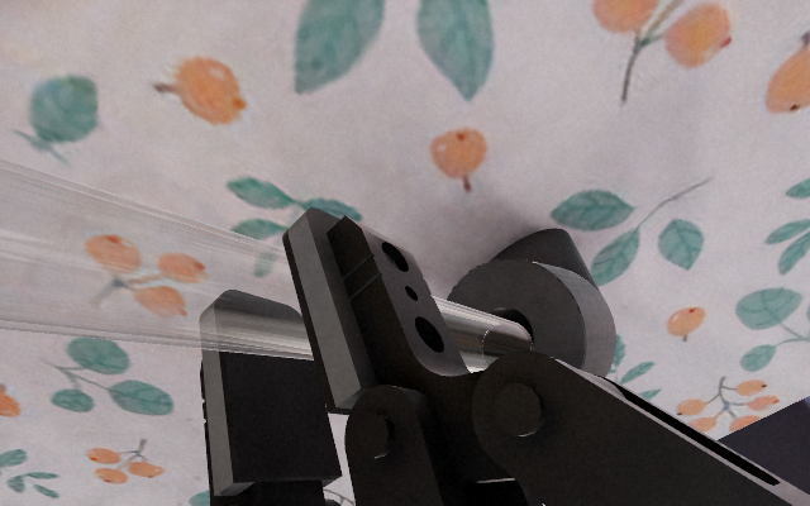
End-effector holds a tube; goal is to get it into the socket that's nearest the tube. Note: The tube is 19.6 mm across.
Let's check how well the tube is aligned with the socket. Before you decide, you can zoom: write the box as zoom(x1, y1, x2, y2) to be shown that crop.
zoom(430, 270, 620, 460)
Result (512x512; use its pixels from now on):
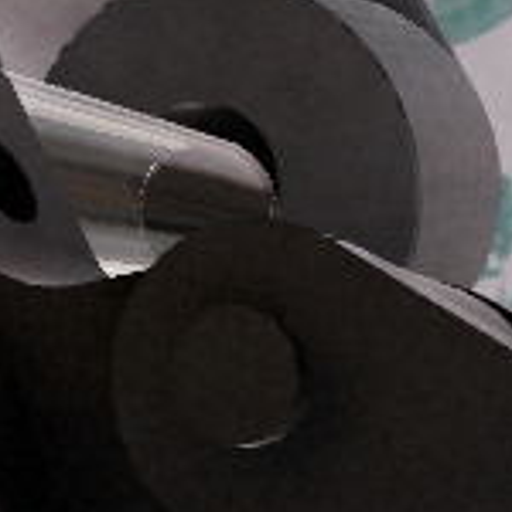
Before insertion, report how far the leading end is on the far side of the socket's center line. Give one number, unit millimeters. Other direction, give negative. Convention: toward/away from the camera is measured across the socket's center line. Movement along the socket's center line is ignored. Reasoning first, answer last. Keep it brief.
Leading end at (205, 214), socket at (201, 181)
Gap along the axis ≈ 8.5 mm
Pushed straight in, it lands at (233, 211)
Its miss has a component of 27.5 px to the near side
Scale that way ≈ 6.91 px/mm
Offset = 27.5 / 6.91 = 4.0 mm
Answer: -4.0
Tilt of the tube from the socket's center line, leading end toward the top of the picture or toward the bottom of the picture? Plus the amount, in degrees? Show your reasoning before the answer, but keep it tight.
Leading end at (205, 214)
30 mm back along its center line: (88, 190)
If it were straight, that would be at (83, 229)
The difference has a component of 37.9 px toward the top of the picture
At about 9.28 px/mm, that's 37.9 / 9.28 = 4.1 mm
Its back end leans asin(4.1 / 30) = 8° that way, so its leading end points toward the bottom of the picture
Answer: down, 8°
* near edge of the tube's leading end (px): (278, 208)
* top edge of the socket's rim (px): (190, 101)
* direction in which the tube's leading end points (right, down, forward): [0.58, 0.24, 0.78]
